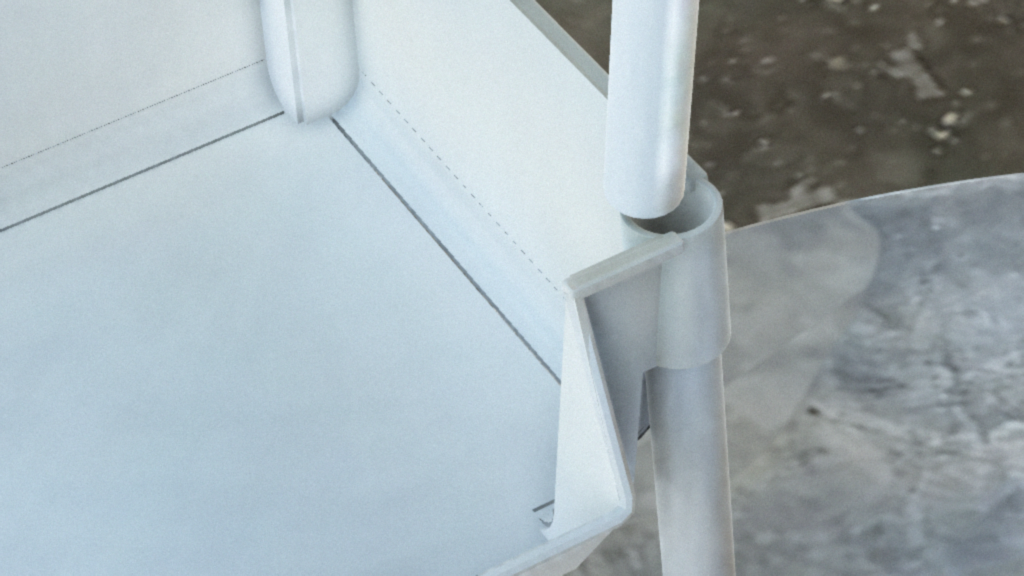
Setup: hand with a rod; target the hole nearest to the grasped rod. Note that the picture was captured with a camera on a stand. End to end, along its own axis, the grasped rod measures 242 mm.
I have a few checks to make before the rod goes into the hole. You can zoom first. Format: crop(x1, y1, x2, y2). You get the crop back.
crop(440, 0, 860, 420)
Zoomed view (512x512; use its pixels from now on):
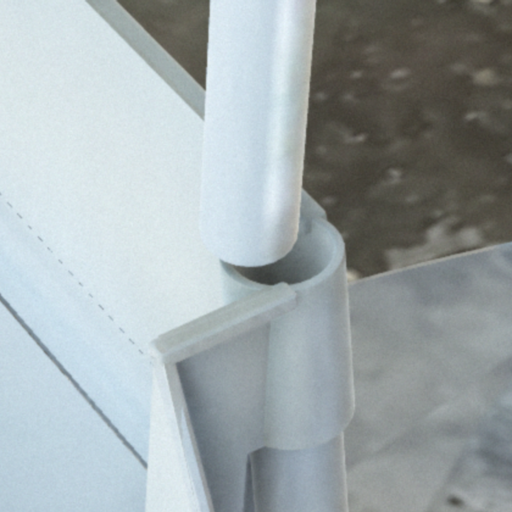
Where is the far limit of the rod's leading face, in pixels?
[246, 195]
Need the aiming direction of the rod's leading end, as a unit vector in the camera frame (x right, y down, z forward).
[-0.01, 0.66, 0.75]
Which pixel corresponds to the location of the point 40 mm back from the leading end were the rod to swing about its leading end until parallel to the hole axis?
[230, 11]
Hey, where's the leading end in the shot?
[248, 231]
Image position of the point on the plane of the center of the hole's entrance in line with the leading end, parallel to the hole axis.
[250, 249]
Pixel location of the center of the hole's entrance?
[281, 250]
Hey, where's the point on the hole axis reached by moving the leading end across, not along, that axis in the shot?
[280, 231]
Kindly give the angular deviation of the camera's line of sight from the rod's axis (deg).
43.1°
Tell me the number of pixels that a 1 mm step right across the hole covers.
6.9
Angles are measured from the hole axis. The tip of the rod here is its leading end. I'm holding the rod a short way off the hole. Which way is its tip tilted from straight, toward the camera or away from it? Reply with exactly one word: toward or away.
away
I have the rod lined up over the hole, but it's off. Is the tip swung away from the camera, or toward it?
Away from the camera.
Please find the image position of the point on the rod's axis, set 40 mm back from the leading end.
[261, 31]
